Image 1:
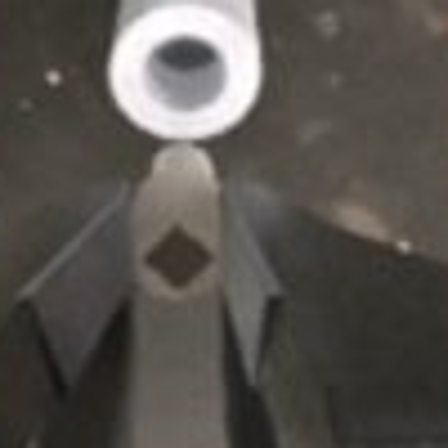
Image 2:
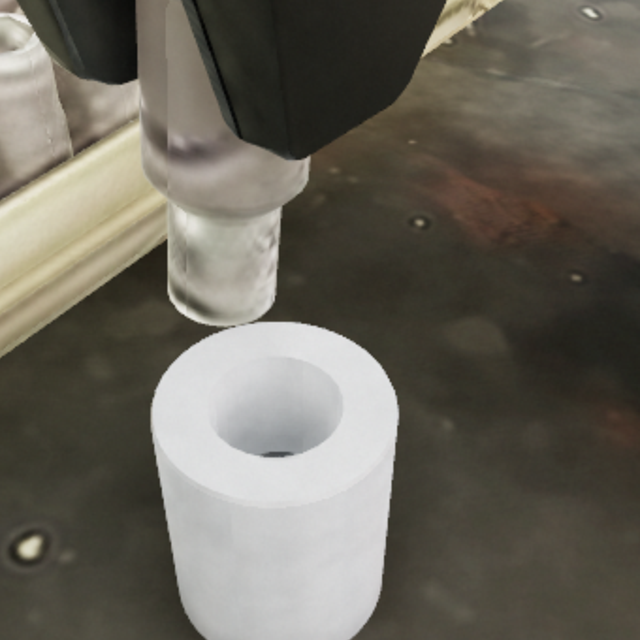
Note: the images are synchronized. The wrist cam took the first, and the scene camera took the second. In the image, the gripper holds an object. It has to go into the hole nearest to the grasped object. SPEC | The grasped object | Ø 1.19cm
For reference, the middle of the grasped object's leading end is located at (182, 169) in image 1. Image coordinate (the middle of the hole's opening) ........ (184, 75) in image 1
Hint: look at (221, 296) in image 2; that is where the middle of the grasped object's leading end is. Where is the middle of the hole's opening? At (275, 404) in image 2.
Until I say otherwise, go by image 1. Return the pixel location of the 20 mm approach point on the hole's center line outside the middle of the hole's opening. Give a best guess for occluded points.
(182, 139)
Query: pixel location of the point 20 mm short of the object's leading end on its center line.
(179, 237)
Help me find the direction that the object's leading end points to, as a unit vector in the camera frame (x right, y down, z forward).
[-0.02, -0.39, 0.92]
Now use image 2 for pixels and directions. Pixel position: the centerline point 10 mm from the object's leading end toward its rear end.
(225, 185)
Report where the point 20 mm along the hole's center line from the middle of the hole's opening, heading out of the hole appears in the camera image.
(270, 240)
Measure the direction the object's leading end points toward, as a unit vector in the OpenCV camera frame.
[-0.13, 0.73, 0.67]
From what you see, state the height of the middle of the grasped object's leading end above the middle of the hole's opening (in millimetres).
18 mm
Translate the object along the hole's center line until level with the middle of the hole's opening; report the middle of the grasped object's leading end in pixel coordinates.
(233, 442)
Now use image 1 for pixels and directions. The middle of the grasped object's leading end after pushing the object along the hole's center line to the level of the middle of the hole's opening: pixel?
(184, 109)
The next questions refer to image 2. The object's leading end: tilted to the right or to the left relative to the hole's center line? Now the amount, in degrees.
Left, 5 deg
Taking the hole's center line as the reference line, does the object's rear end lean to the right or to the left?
Right
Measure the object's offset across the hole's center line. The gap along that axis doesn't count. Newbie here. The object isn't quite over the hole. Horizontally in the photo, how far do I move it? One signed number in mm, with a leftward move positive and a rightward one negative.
-4 mm
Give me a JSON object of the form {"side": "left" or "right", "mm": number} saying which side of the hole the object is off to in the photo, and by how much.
{"side": "left", "mm": 4}
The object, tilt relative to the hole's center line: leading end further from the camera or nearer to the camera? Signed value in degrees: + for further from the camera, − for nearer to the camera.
-5
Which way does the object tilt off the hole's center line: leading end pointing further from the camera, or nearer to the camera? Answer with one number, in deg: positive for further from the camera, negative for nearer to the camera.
-5
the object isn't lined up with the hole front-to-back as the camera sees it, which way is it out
forward, toward the camera
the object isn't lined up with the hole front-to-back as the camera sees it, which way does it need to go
back, away from the camera
